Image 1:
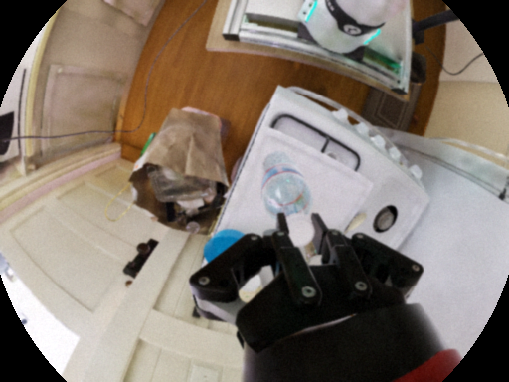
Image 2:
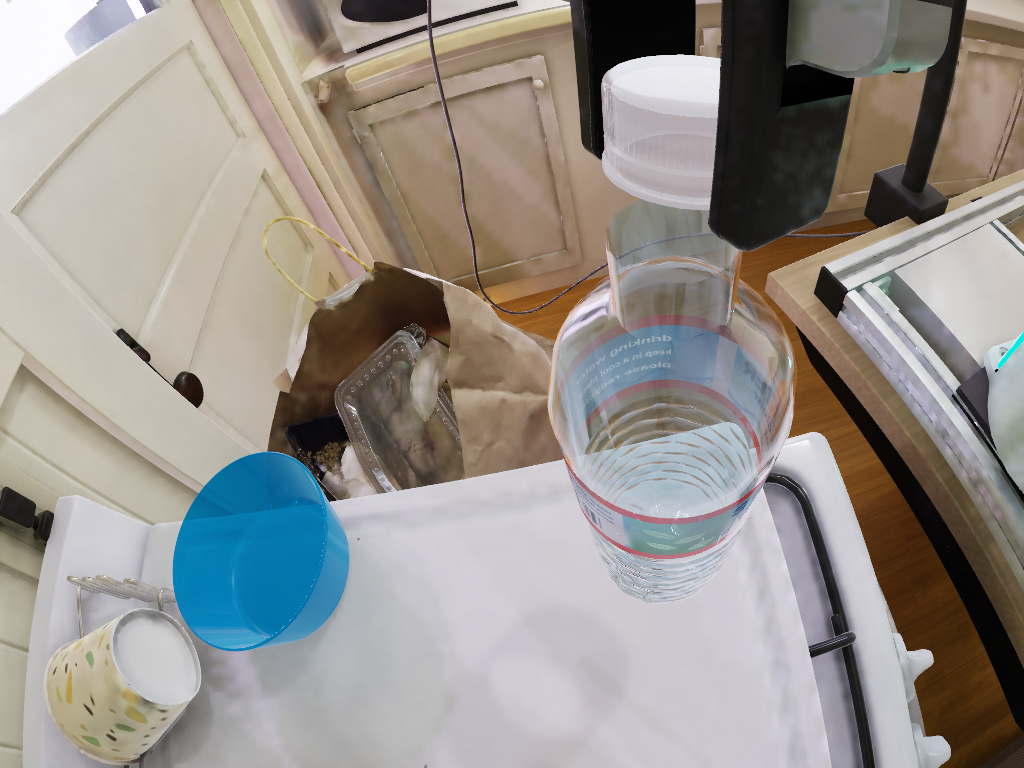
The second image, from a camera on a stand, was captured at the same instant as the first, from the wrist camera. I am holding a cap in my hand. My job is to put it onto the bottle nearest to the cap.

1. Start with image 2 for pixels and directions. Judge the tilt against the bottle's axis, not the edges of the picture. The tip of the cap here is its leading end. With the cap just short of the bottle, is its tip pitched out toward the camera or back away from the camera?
Out toward the camera
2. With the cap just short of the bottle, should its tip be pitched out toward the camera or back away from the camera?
Back away from the camera
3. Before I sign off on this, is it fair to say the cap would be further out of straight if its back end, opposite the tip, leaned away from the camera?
Yes
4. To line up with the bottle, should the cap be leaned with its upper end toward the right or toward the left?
Its upper end should be leaned toward the left.
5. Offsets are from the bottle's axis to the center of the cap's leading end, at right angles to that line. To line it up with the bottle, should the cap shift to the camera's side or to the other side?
the camera's side
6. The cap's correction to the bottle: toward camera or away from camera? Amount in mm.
Toward camera, 2 mm.
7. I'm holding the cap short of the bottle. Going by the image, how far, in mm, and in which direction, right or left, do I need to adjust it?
3 mm, left
